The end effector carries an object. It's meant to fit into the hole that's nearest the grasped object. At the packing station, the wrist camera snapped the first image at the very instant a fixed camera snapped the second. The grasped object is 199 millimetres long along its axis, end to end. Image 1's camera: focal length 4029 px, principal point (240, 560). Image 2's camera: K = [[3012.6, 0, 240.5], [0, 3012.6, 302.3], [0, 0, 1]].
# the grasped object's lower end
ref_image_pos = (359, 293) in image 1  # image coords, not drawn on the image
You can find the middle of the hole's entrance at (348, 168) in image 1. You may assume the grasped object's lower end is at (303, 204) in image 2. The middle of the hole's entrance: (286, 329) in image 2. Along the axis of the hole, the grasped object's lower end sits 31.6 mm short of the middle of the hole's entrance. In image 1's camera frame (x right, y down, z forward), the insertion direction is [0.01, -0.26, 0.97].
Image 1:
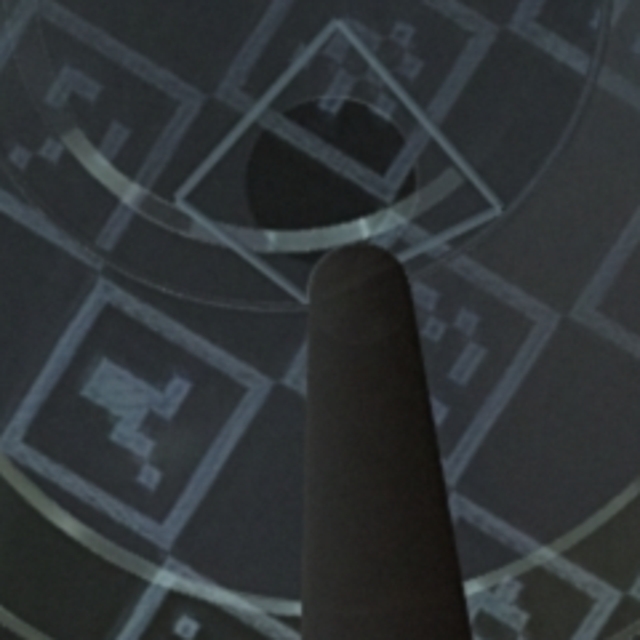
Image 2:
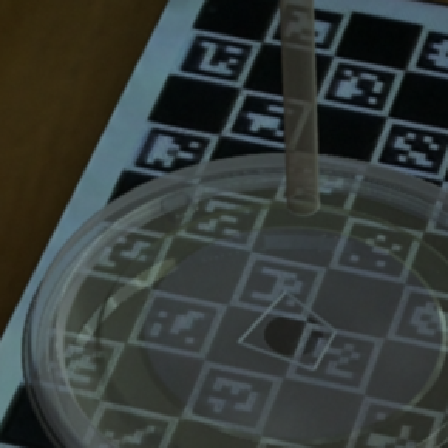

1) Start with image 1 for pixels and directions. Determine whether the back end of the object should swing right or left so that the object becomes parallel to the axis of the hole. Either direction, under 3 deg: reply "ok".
ok
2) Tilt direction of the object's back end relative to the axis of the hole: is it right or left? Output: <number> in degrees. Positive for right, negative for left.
-1
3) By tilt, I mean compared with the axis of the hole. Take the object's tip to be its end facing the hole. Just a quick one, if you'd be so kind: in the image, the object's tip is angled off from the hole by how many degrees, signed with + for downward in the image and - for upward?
+4°
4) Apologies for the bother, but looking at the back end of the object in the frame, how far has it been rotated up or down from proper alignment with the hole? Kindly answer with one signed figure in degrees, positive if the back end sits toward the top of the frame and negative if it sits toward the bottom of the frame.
+4°
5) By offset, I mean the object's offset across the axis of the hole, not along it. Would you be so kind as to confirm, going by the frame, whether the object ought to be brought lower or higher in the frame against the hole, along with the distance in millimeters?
Higher, 2.0 mm
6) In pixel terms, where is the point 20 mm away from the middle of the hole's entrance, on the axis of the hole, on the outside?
(354, 223)
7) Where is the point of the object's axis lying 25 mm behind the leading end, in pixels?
(364, 354)
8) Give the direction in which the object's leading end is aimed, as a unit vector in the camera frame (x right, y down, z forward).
[0.02, -0.19, 0.98]
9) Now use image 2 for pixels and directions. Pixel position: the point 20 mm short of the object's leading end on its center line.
(300, 124)
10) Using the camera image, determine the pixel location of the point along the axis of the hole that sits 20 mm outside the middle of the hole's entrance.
(290, 253)
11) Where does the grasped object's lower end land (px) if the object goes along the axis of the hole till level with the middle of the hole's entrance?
(296, 327)
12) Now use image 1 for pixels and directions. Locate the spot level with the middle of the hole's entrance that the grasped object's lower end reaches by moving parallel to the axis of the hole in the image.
(349, 198)
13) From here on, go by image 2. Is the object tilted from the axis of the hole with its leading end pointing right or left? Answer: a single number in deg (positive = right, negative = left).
+4
